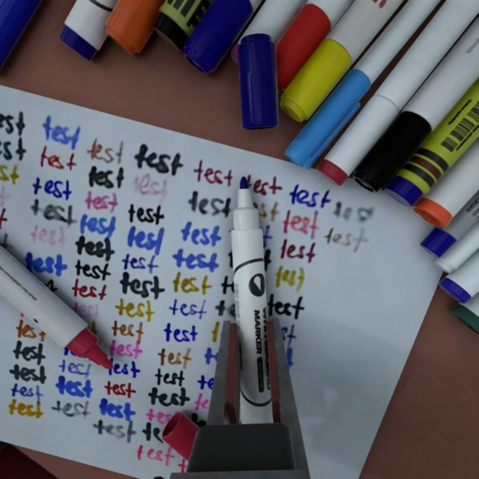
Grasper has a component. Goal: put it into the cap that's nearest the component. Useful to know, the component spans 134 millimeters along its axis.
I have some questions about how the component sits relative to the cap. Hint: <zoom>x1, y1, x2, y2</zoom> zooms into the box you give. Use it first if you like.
<zoom>170, 100, 330, 260</zoom>
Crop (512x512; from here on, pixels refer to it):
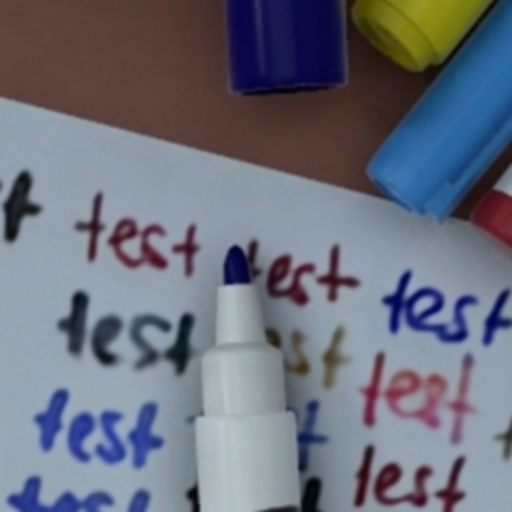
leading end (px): [235, 243]
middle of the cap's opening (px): [288, 90]
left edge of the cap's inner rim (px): [238, 93]
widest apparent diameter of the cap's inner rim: 97 px
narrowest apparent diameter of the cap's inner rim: 7 px
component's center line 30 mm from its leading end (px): [245, 433]
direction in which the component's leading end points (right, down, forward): [-0.06, -1.00, -0.03]
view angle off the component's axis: 80°
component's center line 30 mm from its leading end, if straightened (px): [246, 427]
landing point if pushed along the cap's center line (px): [226, 101]

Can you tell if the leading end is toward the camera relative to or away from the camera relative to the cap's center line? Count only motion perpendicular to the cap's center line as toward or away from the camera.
away

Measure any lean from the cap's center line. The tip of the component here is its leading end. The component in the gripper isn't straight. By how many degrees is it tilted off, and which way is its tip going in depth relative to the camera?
14°, tip away from the camera

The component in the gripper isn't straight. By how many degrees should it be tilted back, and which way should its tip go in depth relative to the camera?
14°, tip toward the camera
